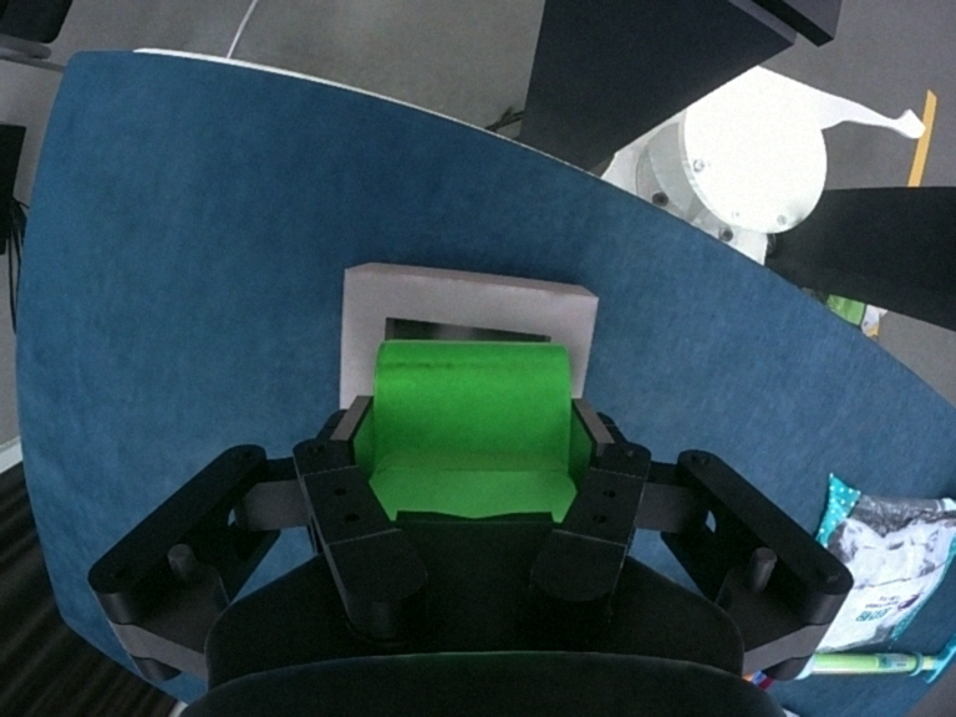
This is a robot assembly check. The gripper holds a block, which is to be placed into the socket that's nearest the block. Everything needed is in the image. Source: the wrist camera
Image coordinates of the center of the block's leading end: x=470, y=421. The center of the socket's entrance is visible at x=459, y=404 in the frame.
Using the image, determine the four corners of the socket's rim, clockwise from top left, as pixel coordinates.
x=385, y=316, x=551, y=336, x=527, y=481, x=379, y=463
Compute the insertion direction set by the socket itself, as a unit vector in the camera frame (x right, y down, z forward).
[0.05, -0.27, 0.96]
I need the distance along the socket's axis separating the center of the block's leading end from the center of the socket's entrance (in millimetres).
9.8 mm
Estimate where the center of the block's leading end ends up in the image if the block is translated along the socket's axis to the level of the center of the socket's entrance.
x=472, y=411
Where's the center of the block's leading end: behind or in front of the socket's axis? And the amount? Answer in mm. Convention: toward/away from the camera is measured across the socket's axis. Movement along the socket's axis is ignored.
behind, 2.2 mm
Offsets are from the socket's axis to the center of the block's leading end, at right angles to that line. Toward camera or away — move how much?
2.2 mm toward the camera.
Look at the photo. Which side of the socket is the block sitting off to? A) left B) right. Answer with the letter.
B
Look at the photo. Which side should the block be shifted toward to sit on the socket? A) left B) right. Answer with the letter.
A
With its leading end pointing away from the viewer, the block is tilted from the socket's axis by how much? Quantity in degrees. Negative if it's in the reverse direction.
+11
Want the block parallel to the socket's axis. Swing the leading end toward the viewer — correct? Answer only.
yes
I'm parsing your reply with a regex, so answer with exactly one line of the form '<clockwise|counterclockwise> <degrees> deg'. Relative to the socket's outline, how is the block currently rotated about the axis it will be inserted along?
counterclockwise 5 deg
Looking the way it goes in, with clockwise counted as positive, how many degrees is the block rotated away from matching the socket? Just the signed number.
-5
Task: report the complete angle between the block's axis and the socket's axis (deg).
11°
